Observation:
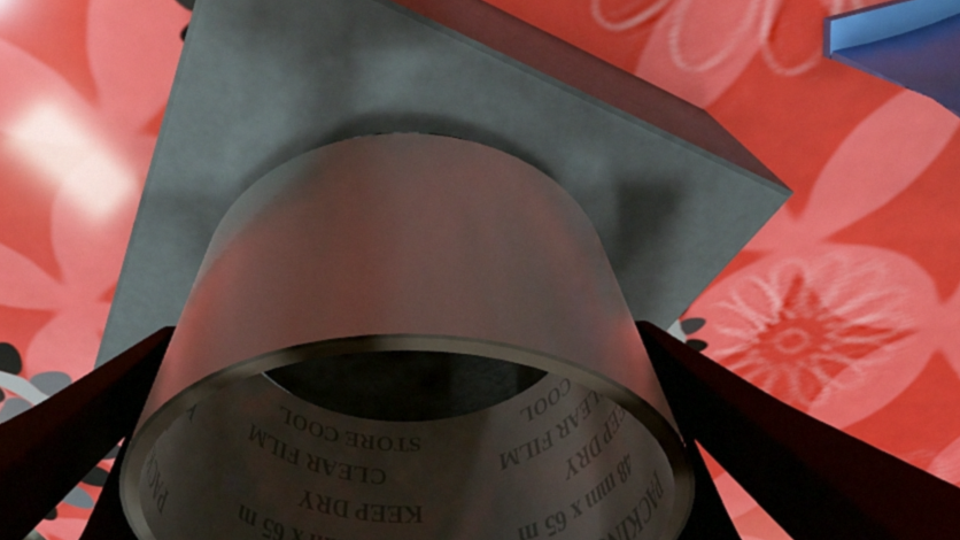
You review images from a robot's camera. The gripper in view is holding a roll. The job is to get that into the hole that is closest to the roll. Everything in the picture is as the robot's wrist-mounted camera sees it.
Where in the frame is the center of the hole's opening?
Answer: (405, 301)
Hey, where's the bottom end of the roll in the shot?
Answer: (404, 308)
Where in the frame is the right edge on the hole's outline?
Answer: (590, 302)
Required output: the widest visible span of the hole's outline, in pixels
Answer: 373 px
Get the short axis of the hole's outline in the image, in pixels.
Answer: 291 px
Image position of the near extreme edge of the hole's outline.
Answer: (405, 131)
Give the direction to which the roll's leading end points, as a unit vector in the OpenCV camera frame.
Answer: [0.01, -0.59, 0.81]
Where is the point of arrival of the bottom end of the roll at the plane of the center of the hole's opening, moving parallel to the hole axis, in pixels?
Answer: (405, 276)
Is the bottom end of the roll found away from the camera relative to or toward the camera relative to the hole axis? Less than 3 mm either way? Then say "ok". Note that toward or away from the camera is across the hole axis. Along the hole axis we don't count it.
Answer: Toward
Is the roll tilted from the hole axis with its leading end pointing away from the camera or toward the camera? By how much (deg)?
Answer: Toward, 5 deg
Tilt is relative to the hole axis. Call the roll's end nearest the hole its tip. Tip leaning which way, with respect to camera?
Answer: Toward the camera.
